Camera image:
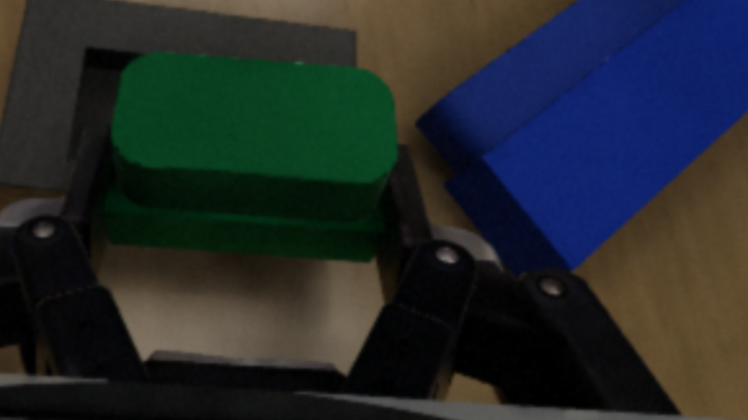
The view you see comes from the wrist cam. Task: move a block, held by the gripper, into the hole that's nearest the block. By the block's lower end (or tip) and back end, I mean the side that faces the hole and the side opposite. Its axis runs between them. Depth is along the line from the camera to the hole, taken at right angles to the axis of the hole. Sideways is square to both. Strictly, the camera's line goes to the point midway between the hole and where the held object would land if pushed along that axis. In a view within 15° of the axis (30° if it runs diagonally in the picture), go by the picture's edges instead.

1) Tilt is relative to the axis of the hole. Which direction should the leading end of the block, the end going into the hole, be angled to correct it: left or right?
left
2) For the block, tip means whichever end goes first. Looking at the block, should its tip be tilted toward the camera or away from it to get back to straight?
away
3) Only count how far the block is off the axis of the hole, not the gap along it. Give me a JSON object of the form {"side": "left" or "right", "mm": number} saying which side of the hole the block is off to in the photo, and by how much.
{"side": "right", "mm": 19.0}
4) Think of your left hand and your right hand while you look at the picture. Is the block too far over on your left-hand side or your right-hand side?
It's too far over on the right-hand side.
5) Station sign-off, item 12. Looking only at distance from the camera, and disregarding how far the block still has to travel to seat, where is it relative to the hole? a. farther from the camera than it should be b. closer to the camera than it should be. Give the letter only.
b
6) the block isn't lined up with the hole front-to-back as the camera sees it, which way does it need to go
back, away from the camera
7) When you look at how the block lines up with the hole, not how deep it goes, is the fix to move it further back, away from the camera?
Yes
